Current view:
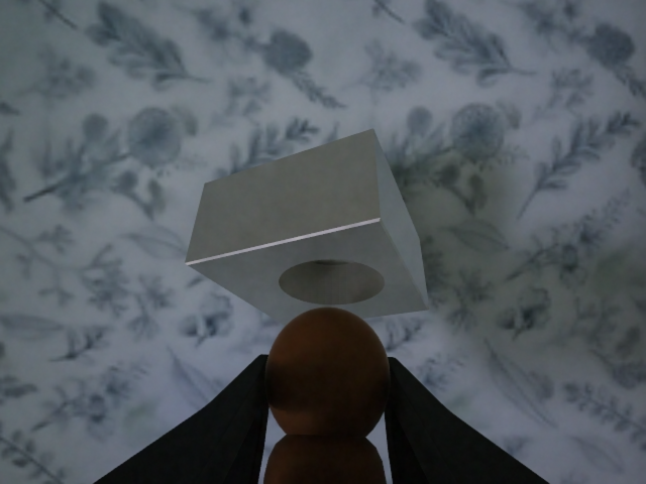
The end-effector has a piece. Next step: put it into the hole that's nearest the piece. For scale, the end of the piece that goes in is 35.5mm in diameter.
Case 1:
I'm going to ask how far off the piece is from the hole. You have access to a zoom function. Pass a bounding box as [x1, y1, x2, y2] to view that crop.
[150, 94, 540, 484]
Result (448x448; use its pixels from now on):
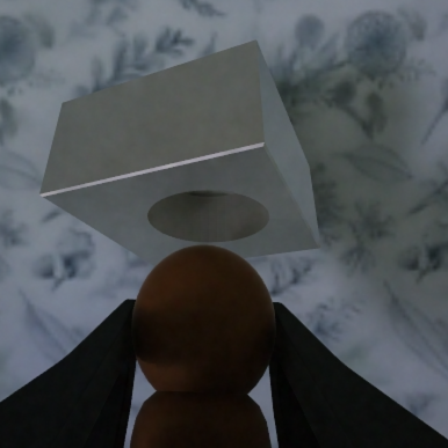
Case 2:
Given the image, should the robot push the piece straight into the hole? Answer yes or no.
No. Swing the piece's back end 3° nearer to the camera, pivoting on its leading end. Move the piece 0.8 mm to the right and 6.3 mm further from the camera. Then slide it straight in.
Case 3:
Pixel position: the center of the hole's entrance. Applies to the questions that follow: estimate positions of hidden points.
[208, 219]
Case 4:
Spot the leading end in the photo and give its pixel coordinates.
[205, 247]
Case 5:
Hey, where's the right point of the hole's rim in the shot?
[269, 220]
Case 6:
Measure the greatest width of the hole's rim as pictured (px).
122
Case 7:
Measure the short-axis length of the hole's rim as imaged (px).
52
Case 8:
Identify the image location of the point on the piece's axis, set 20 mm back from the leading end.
[203, 324]
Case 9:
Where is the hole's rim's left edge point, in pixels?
[147, 218]
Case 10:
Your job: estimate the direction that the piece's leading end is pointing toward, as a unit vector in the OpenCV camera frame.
[0.03, -0.88, 0.48]
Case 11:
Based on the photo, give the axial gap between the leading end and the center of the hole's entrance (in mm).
11.4
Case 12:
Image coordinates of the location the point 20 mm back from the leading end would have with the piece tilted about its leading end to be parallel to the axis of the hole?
[204, 324]
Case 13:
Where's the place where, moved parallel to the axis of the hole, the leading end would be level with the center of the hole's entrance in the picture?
[205, 210]
